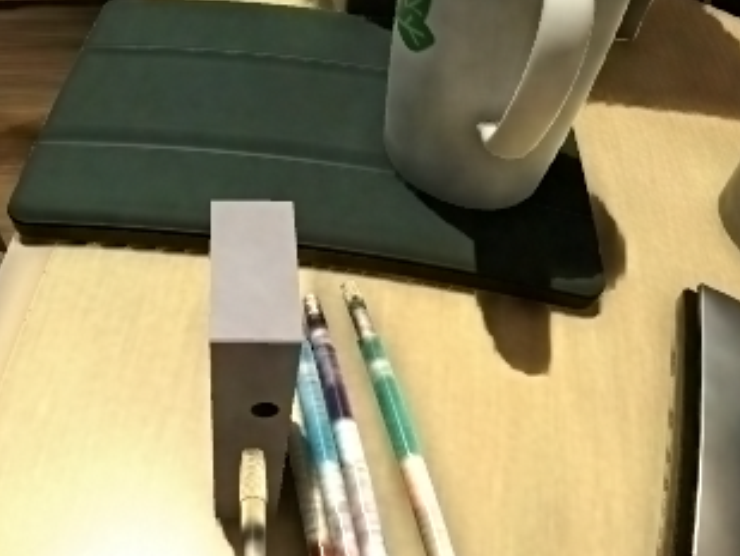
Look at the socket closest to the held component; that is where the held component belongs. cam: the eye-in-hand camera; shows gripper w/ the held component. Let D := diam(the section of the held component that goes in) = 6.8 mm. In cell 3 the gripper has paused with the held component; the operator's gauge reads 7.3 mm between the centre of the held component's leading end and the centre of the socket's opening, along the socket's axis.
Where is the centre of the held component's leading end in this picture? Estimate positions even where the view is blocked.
x=253, y=452
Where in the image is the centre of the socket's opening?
x=264, y=410
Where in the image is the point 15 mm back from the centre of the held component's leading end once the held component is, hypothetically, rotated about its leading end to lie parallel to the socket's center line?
x=253, y=505
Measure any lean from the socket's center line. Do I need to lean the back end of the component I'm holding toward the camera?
No.
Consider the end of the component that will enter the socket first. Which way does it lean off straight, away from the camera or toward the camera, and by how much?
Away from the camera, 7°
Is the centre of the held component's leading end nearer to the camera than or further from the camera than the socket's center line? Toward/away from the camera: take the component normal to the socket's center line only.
further
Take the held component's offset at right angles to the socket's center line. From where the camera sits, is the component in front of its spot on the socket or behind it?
behind
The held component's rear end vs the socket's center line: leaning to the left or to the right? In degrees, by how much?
1° left
